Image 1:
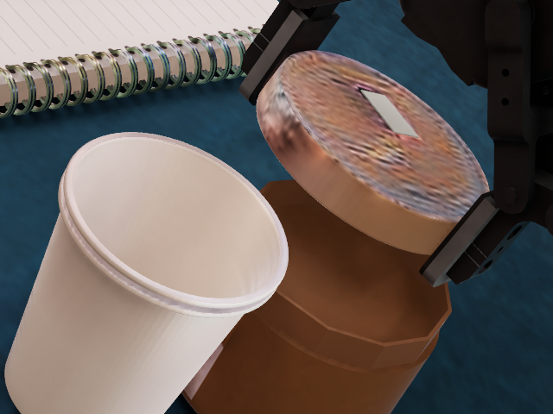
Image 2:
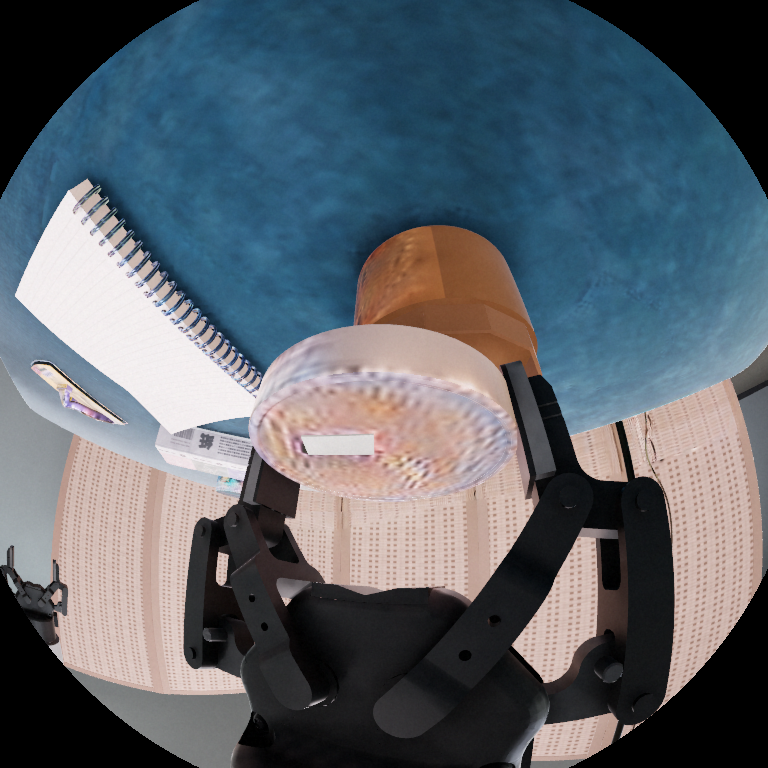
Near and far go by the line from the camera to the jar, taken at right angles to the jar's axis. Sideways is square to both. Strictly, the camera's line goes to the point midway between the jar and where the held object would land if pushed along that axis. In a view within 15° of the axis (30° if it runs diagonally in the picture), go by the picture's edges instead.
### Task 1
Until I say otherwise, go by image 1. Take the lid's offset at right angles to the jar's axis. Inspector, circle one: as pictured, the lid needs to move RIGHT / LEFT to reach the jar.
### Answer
Right
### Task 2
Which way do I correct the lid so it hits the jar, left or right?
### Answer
right
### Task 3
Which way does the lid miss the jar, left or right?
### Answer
left
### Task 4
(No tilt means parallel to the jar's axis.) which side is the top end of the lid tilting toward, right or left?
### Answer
right
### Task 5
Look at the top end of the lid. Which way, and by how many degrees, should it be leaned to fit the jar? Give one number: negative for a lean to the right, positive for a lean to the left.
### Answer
+5°
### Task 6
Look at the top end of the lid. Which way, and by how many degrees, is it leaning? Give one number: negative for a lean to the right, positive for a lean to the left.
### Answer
-5°
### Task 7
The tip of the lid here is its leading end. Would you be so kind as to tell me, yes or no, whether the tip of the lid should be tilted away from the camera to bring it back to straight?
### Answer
Yes
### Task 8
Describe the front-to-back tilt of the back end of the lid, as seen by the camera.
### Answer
Leaning away from the camera
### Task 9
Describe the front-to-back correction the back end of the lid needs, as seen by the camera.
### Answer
Leaning toward the camera
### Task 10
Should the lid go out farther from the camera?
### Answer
No
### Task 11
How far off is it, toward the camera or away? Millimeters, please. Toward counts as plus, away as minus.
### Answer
-24.6 mm
